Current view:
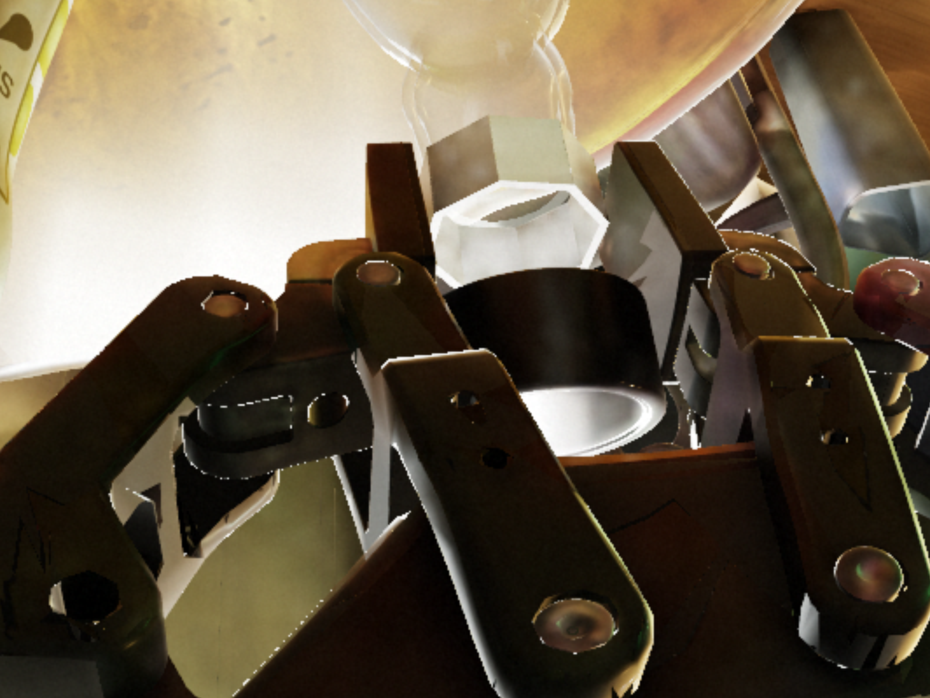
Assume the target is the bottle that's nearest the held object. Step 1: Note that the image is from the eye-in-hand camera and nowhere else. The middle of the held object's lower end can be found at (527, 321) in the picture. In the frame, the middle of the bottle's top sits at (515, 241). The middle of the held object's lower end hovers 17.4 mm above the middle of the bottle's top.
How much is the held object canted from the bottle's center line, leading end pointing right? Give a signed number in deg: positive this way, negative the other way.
1.2
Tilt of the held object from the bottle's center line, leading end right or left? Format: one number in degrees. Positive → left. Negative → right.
-1.2
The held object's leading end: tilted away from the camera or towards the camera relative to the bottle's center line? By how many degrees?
9.4 deg towards
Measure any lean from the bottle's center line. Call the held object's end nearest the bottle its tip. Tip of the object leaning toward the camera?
Yes
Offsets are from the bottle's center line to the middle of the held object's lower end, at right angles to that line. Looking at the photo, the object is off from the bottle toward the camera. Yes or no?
Yes
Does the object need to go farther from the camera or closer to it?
Farther from the camera, by 3.5 mm.
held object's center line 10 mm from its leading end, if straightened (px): (536, 380)
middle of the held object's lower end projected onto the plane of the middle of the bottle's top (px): (512, 228)
